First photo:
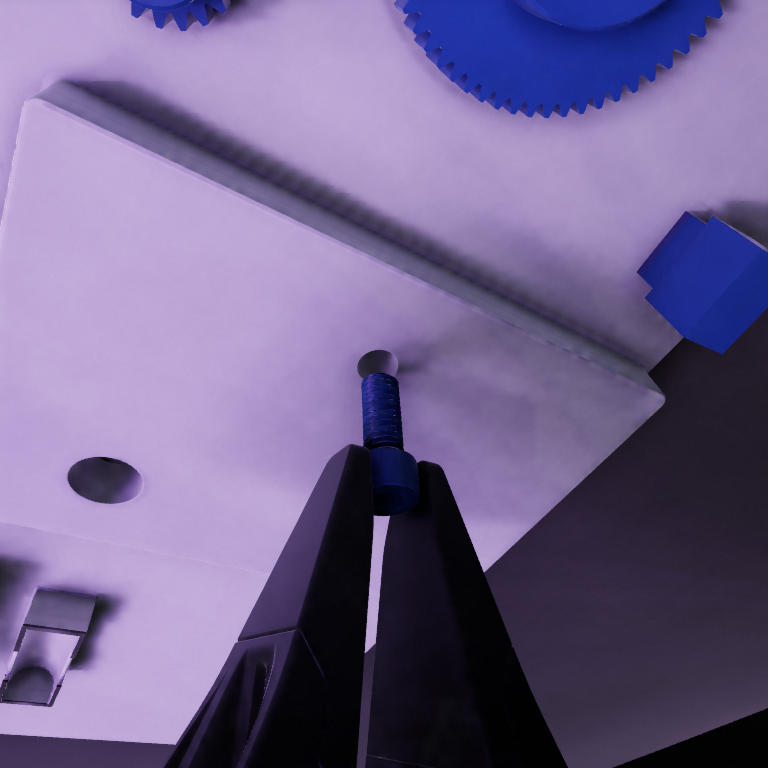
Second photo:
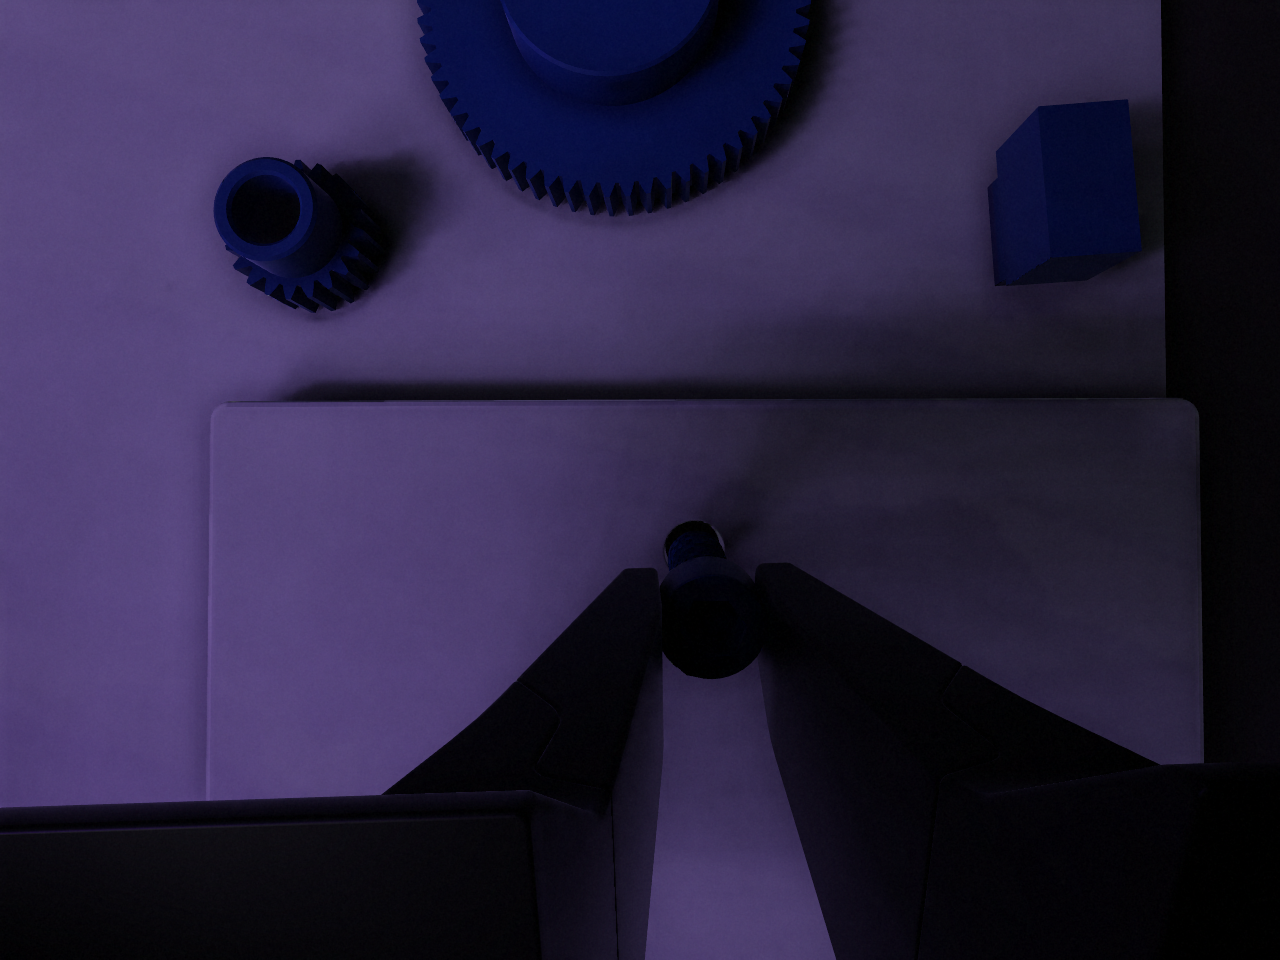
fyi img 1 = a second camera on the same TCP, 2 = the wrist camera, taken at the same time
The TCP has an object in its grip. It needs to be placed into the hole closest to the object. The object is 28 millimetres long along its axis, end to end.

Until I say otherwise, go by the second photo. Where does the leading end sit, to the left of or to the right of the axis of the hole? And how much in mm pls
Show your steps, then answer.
Leading end at (695, 556), hole at (694, 550)
Gap along the axis ≈ 5.3 mm
Pushed straight in, it lands at (694, 554)
Its miss has a component of 0.3 px to the right
Scale that way ≈ 6.65 px/mm
Offset = 0.3 / 6.65 = 0.0 mm
=> 0.0 mm
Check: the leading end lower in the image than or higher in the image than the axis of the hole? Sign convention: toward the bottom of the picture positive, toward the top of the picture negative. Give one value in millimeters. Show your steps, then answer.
Leading end at (695, 556), hole at (694, 550)
Gap along the axis ≈ 5.3 mm
Pushed straight in, it lands at (694, 554)
Its miss has a component of 3.7 px toward the bottom of the picture
Scale that way ≈ 6.66 px/mm
Offset = 3.7 / 6.66 = 0.6 mm
=> 0.6
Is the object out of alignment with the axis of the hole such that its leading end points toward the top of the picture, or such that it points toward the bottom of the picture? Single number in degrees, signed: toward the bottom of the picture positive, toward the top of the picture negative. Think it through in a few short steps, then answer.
Leading end at (695, 556)
20 mm back along its center line: (706, 601)
If it were straight, that would be at (699, 566)
The difference has a component of 35.2 px toward the bottom of the picture
At about 8.18 px/mm, that's 35.2 / 8.18 = 4.3 mm
Its tail end leans asin(4.3 / 20) = 12° that way, so its leading end points toward the top of the picture
=> -12
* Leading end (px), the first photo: (379, 383)
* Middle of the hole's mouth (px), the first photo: (377, 366)
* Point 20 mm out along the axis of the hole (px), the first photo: (390, 427)
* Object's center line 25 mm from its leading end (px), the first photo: (386, 485)
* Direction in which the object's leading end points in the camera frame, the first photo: [-0.06, -0.77, 0.63]
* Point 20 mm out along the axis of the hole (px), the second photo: (697, 559)
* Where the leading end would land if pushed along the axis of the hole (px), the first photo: (376, 368)
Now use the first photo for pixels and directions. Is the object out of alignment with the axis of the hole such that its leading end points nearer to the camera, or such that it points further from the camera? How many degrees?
Nearer, 11 degrees
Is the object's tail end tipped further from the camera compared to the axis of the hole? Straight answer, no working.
Yes
